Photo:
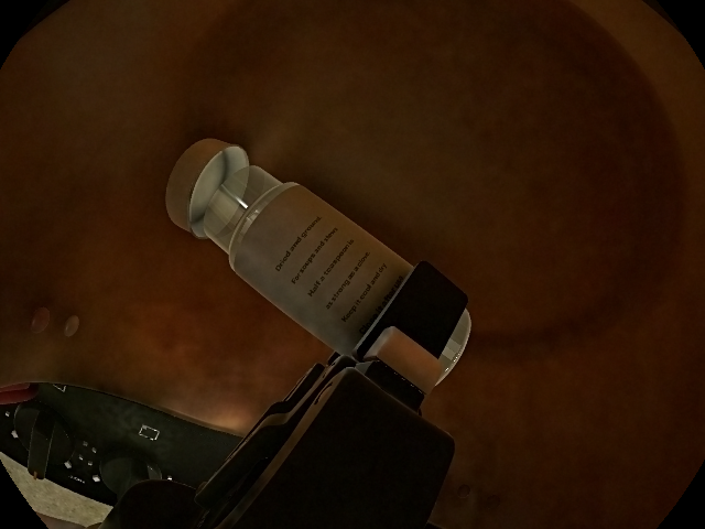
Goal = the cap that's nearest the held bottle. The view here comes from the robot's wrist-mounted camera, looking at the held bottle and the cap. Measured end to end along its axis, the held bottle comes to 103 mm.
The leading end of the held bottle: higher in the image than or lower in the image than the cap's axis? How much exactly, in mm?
Lower, 1.5 mm
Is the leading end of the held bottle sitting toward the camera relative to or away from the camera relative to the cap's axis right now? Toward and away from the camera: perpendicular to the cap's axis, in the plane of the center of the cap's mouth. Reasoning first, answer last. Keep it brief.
Leading end at [235, 203], cap at [221, 193]
Gap along the axis ≈ 4.7 mm
Pushed straight in, it lands at [226, 199]
Its miss has a component of 7.7 px away from the camera
Scale that way ≈ 1.16 px/mm
Offset = 7.7 / 1.16 = 6.6 mm
Final answer: Away
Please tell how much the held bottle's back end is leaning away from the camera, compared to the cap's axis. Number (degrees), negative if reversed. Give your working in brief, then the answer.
If it were straight, the held bottle would be seen about 63° from end-on
It's seen about 62° from end-on
Its back end leans 63 - 62 = 1° toward the camera, so its leading end points away from the camera
Final answer: -1
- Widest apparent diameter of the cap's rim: 98 px
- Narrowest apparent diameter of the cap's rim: 48 px
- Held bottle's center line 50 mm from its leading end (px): [330, 275]
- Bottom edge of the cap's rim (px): [202, 238]
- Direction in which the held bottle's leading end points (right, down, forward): [-0.80, -0.60, 0.03]
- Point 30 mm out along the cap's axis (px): [284, 221]
